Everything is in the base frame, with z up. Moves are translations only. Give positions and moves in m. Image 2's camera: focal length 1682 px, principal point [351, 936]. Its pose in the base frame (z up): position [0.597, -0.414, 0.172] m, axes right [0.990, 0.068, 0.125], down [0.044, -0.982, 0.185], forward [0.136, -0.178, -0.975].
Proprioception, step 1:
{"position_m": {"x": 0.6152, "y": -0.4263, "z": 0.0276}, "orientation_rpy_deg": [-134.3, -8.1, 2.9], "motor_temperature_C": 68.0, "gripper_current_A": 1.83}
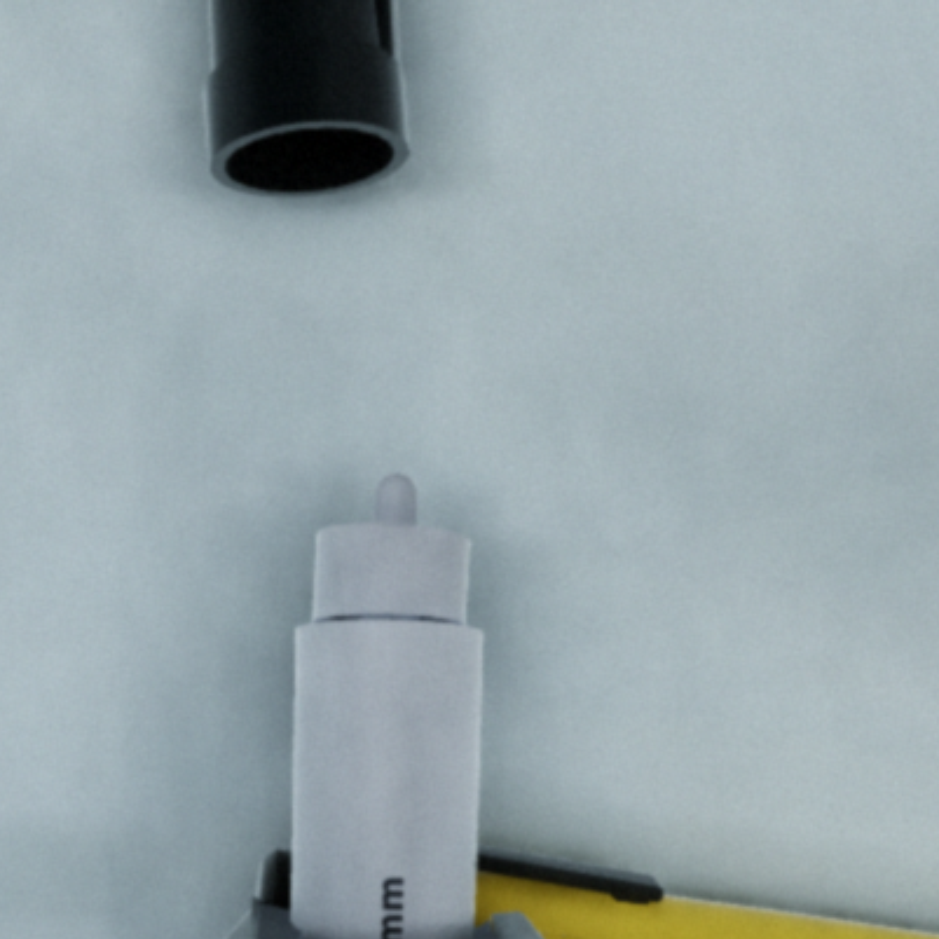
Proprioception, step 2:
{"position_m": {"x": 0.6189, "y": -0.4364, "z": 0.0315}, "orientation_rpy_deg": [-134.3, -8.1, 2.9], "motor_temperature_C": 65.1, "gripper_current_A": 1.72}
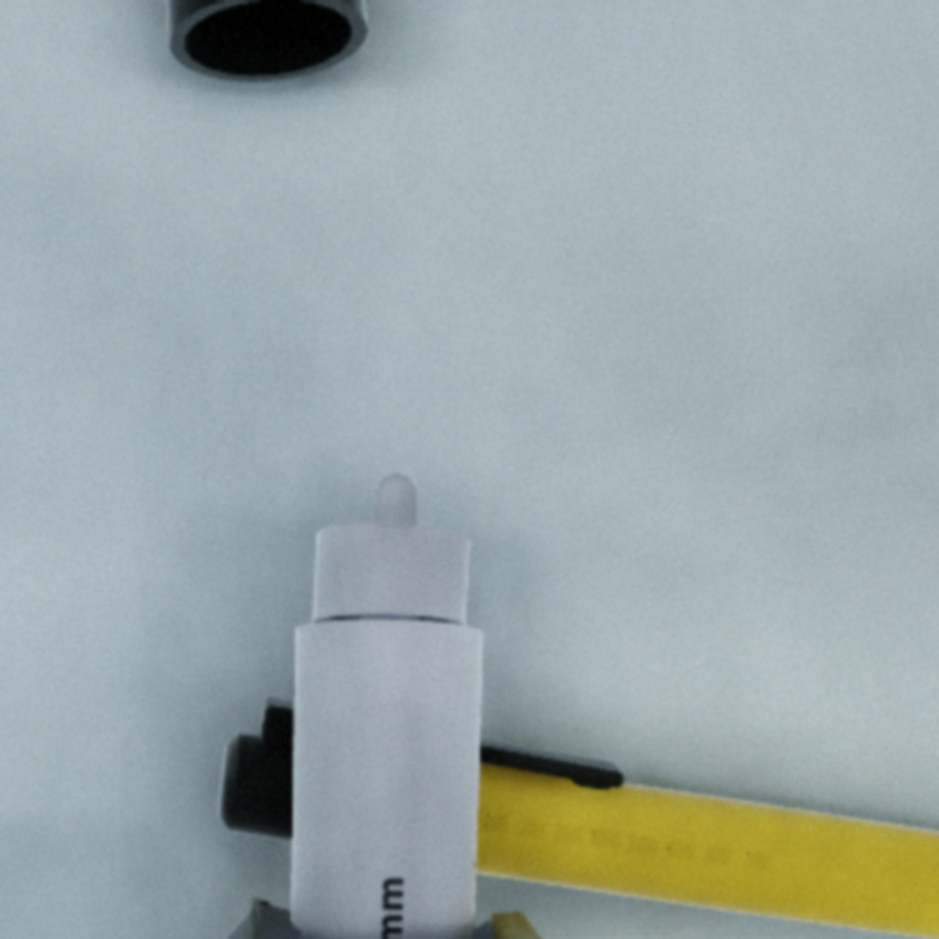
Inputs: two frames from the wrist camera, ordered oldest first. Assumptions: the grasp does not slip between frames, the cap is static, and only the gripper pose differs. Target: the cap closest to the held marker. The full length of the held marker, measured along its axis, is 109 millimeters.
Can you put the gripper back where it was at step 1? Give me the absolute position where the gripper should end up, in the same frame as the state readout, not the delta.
{"x": 0.6152, "y": -0.4263, "z": 0.0276}
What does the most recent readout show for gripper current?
1.72 A
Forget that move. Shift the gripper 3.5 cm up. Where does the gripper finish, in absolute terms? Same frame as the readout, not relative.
{"x": 0.6189, "y": -0.4364, "z": 0.0665}
